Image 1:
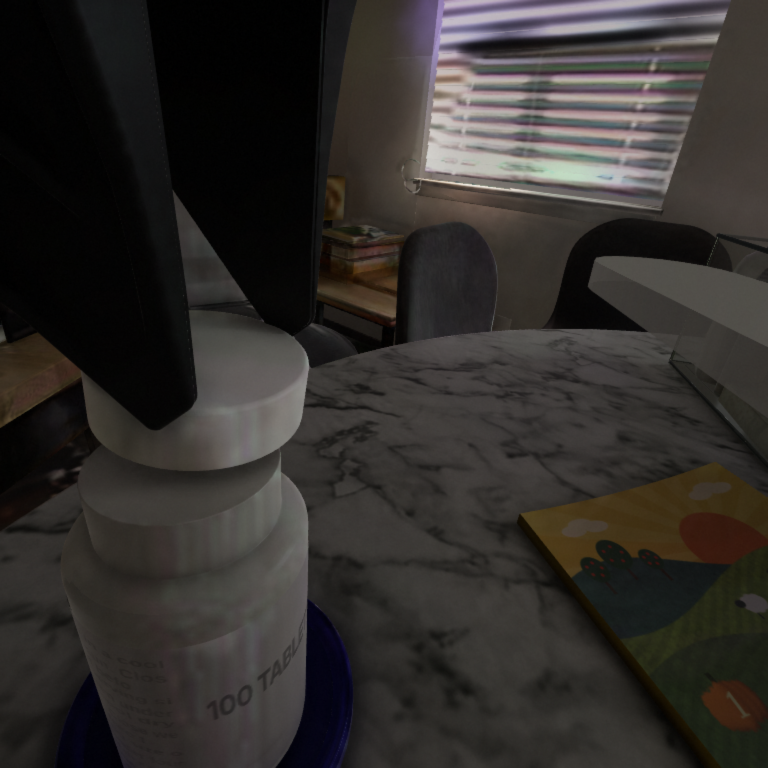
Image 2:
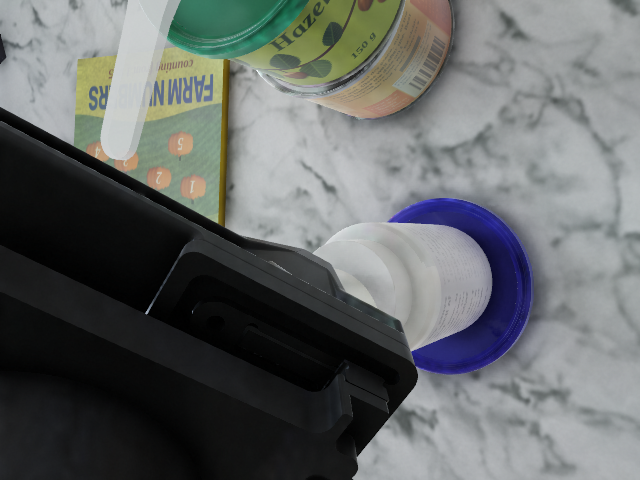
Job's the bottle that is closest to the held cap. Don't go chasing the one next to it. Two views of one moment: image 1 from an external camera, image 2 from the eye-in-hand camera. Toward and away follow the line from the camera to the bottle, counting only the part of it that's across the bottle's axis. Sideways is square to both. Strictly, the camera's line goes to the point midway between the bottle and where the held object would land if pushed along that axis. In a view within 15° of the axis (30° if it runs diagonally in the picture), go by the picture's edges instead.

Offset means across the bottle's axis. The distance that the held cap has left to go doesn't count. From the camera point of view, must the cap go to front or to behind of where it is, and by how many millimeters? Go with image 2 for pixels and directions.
To front, 7.6 mm

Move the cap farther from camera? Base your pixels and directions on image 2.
No

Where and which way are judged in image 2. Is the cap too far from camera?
Yes

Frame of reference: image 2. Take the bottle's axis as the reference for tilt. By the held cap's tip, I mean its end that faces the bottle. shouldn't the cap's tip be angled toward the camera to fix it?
no

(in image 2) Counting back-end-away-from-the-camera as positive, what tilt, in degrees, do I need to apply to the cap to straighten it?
-3 degrees

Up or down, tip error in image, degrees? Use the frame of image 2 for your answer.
Down 6°

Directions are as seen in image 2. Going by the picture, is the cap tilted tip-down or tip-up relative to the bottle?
tip-down

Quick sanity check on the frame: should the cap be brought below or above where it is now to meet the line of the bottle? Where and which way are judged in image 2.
Above

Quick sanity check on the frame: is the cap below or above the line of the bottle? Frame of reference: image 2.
Below

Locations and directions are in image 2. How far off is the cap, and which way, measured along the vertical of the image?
11.3 mm toward the bottom
